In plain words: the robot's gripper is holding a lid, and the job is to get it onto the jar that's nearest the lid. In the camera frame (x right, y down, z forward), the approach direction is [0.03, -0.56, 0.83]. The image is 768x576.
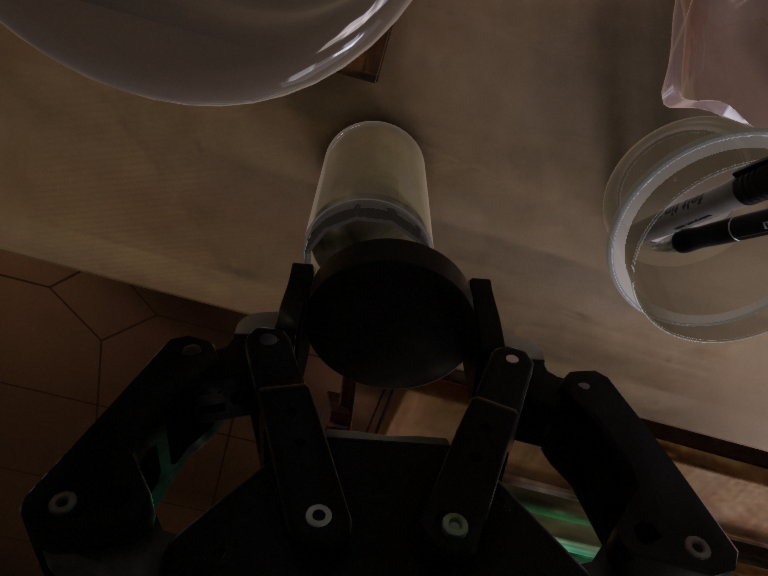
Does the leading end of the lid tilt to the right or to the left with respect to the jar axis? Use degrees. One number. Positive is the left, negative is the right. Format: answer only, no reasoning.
0
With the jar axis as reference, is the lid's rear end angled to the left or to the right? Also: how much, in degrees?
0°
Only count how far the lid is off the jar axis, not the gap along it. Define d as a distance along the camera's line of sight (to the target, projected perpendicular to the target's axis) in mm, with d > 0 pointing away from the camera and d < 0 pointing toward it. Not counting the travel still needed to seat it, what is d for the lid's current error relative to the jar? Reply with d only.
-4.4
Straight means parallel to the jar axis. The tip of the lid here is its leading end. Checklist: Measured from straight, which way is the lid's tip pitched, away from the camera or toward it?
The tip is pitched 3° toward the camera.
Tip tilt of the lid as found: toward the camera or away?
As found, the tip is tilted 3° toward the camera.
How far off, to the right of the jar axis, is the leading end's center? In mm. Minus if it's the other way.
8.9
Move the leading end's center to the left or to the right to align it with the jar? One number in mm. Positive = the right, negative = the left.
-8.9
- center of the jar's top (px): (366, 274)
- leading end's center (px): (390, 305)
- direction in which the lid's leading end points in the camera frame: [0.03, -0.59, 0.80]
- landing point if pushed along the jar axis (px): (392, 265)
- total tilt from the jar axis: 3°
